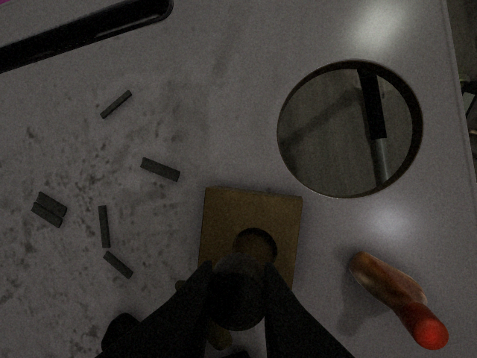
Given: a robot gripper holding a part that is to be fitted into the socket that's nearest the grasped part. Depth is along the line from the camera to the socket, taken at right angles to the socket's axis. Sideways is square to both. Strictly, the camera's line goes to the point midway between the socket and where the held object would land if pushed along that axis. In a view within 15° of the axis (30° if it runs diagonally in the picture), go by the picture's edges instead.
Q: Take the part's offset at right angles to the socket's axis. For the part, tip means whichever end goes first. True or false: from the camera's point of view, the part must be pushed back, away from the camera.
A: False
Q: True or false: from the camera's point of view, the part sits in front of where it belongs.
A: False
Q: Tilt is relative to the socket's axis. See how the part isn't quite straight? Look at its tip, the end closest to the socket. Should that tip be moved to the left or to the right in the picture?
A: Right
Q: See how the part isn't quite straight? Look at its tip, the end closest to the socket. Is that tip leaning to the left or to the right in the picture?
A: Left
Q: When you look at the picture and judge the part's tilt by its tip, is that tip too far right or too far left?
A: The tip is too far left.
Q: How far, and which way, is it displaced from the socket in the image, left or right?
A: 1.0 mm left
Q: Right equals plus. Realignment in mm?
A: 1.0 mm
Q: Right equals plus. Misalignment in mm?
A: -1.0 mm
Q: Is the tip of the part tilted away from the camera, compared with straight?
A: Yes
